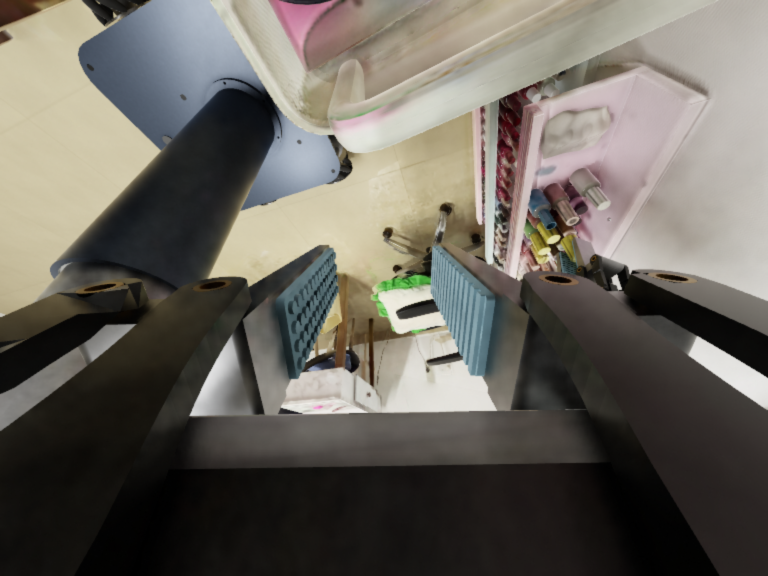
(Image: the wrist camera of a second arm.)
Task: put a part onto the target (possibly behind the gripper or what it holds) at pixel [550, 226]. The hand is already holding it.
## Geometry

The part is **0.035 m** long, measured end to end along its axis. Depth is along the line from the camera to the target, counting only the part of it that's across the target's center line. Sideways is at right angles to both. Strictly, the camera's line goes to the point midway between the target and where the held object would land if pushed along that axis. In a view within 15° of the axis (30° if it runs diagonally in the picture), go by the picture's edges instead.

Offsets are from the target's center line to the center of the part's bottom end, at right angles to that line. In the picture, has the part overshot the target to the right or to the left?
It has overshot to the right.
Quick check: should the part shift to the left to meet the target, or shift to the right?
It should shift to the left.
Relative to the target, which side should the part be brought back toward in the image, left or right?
Left
